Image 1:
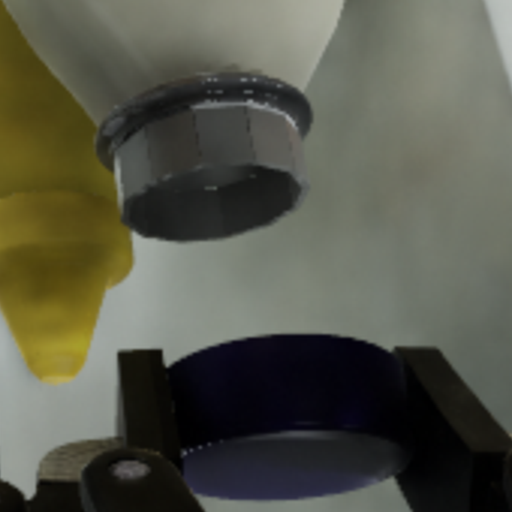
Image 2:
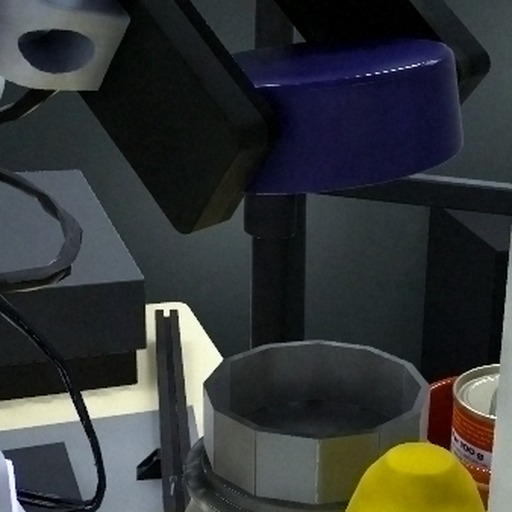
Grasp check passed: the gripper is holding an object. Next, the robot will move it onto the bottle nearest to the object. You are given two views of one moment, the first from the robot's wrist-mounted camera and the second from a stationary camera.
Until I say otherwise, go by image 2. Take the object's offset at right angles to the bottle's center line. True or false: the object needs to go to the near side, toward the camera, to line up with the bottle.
True
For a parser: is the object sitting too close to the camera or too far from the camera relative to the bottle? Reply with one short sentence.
It is too far from the camera.
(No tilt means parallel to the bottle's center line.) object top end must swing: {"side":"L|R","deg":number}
{"side":"R","deg":8}
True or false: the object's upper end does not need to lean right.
false
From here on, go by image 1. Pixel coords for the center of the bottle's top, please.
(214, 205)
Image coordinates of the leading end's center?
(276, 383)
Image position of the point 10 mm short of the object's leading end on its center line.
(283, 442)
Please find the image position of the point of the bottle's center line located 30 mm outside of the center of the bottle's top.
(241, 366)
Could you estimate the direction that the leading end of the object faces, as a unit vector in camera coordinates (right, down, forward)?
[-0.02, -0.86, 0.51]
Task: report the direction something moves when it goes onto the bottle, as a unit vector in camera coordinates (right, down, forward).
[-0.11, -0.91, 0.41]
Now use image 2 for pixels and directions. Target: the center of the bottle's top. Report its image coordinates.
(318, 384)
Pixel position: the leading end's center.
(327, 156)
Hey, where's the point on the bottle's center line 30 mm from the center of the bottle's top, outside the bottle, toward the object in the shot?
(322, 195)
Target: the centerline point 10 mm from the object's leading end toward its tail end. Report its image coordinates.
(318, 88)
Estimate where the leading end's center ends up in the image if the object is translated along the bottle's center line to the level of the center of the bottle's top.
(322, 368)
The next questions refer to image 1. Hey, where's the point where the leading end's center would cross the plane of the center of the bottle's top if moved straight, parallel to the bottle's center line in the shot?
(243, 194)
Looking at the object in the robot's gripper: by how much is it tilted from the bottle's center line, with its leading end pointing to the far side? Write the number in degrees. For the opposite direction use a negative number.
7
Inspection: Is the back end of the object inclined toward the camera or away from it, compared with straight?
The back end is inclined 7° toward the camera.
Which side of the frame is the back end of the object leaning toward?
Left
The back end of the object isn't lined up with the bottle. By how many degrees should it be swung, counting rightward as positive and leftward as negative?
+4°
